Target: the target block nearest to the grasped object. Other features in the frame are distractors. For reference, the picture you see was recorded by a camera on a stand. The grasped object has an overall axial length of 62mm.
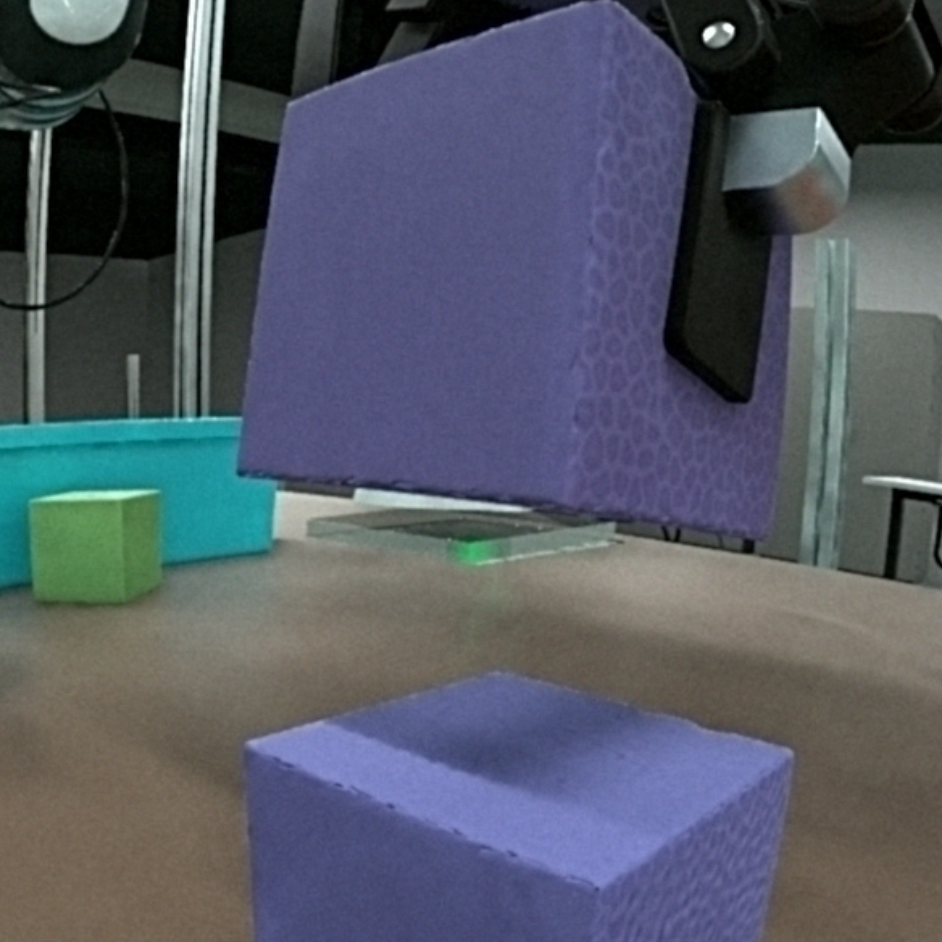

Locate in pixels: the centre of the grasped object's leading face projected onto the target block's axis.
x=547, y=514

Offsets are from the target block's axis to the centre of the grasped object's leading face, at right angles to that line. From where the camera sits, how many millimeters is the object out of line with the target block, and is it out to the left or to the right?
5.3 mm, to the left

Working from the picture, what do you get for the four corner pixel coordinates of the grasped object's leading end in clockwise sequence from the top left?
x=229, y=476, x=482, y=502, x=564, y=512, x=773, y=544

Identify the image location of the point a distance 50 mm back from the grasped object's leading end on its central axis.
x=544, y=188

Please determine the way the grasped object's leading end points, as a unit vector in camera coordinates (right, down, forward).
[-0.11, 0.98, 0.19]

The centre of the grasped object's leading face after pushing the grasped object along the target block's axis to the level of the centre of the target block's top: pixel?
x=499, y=723

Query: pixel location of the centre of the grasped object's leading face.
x=511, y=506

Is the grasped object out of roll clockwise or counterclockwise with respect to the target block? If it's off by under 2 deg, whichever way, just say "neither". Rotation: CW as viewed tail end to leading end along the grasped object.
neither

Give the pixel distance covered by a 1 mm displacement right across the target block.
6.7

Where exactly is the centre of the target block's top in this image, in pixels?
x=532, y=745

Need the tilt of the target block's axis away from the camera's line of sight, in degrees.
69.6 deg

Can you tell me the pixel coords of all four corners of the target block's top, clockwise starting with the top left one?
x=237, y=738, x=497, y=665, x=799, y=746, x=595, y=894

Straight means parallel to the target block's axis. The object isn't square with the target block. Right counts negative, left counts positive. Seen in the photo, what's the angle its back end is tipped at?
-4.1°

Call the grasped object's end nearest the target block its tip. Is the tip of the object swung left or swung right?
It's swung left.

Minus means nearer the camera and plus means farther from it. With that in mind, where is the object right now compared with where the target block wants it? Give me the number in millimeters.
+9.0 mm

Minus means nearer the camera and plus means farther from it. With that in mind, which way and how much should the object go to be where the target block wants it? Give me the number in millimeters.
-9.0 mm

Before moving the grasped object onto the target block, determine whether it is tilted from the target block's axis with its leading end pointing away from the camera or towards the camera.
towards

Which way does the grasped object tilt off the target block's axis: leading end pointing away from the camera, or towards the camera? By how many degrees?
towards, 5.5 deg

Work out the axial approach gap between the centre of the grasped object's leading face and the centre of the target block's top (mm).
34.2 mm
